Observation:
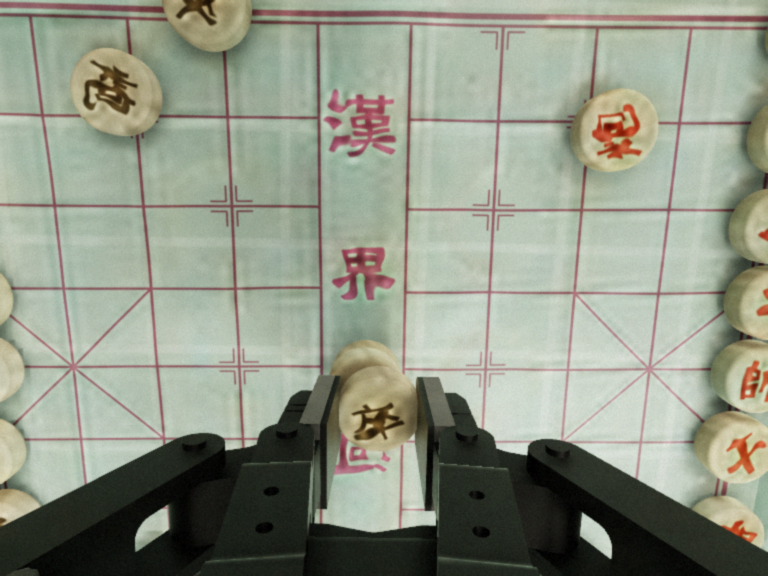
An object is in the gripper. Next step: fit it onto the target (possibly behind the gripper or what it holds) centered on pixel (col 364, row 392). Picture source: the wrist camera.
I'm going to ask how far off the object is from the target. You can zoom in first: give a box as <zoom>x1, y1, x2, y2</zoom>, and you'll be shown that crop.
<zoom>280, 330, 460, 510</zoom>
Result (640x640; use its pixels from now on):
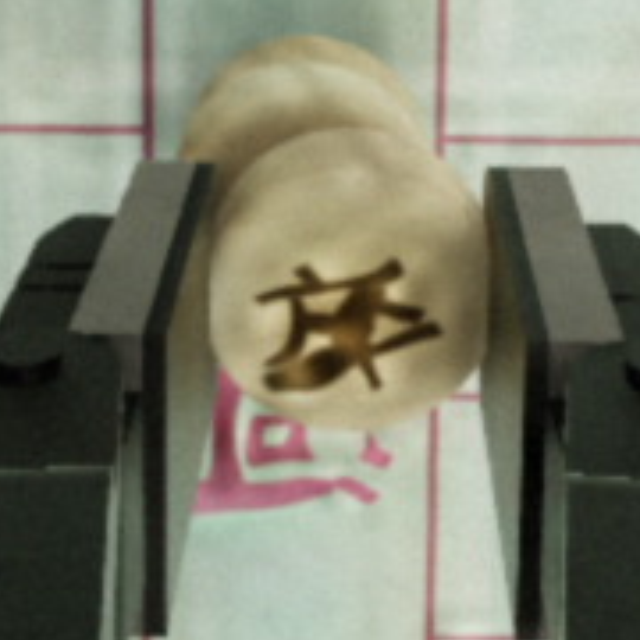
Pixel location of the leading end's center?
(350, 250)
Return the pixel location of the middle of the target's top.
(301, 222)
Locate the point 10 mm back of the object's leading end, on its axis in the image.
(349, 310)
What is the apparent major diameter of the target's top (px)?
273
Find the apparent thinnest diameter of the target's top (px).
251
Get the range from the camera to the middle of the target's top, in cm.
16.4 cm
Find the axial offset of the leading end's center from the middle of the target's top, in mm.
5
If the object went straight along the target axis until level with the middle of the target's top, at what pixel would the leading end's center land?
(350, 228)
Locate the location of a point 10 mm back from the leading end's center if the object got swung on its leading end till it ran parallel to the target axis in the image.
(350, 301)
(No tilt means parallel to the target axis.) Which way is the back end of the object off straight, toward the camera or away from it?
Away from the camera, by 5°.
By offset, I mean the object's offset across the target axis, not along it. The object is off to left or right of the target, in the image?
Right
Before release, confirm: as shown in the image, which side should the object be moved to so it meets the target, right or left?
Left
